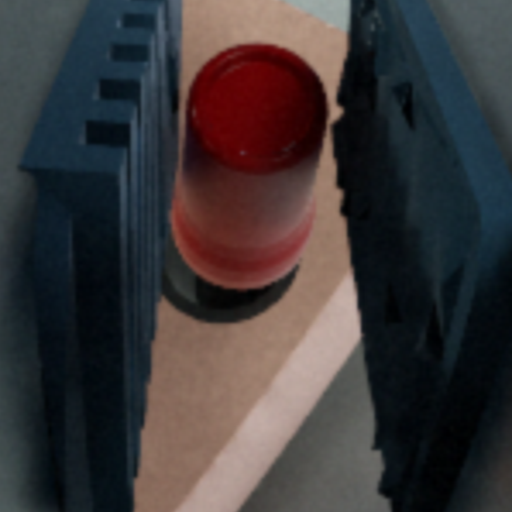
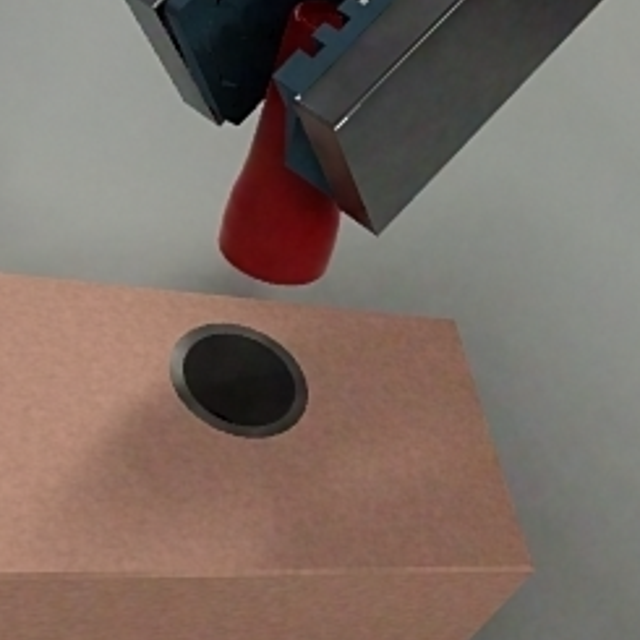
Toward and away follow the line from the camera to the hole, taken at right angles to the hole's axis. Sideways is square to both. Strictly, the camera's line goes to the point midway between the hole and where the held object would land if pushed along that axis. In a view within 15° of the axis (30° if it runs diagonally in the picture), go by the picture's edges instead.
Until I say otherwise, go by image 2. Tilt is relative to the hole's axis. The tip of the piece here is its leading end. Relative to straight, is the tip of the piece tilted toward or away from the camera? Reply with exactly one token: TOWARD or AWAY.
TOWARD
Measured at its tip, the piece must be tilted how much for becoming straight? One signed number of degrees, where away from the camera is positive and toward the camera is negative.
+8.1°
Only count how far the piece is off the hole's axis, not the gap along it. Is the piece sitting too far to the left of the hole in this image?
Yes
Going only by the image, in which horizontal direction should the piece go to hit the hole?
Rightward
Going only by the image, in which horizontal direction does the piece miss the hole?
Leftward
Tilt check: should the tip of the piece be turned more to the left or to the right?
left
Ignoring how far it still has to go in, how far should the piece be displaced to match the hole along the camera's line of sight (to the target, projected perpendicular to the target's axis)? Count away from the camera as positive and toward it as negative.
-5 mm
